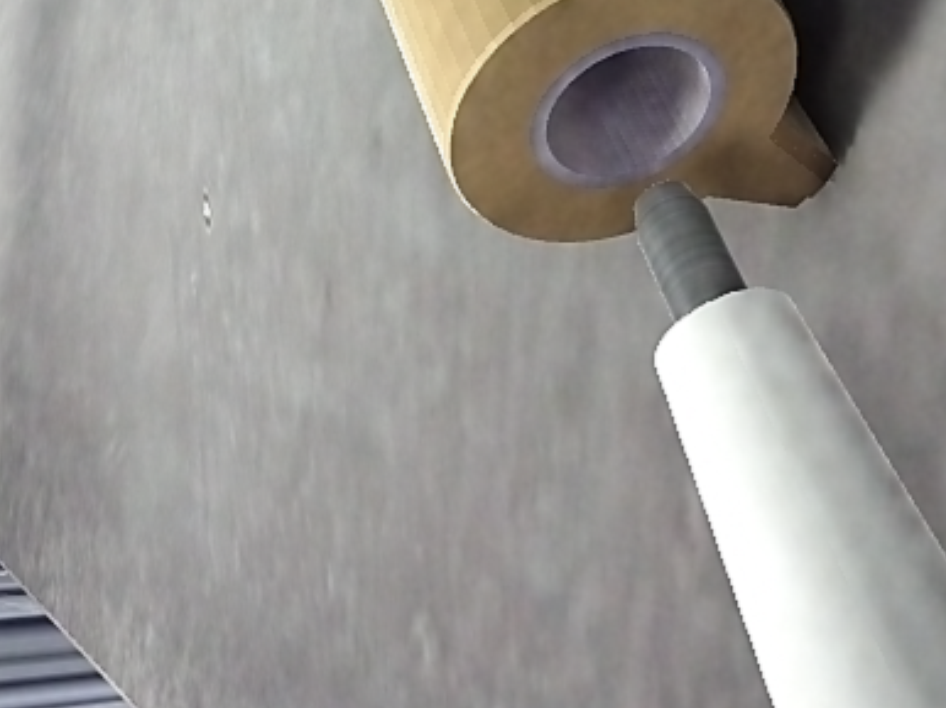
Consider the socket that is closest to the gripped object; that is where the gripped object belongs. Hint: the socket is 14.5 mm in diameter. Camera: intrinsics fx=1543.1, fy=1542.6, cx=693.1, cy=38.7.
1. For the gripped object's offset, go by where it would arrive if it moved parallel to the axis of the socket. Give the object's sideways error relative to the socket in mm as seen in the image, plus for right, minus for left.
-0.9 mm

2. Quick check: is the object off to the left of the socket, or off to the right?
It's off to the left.

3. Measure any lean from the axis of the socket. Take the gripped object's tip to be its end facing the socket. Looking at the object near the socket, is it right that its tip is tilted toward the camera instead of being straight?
Yes
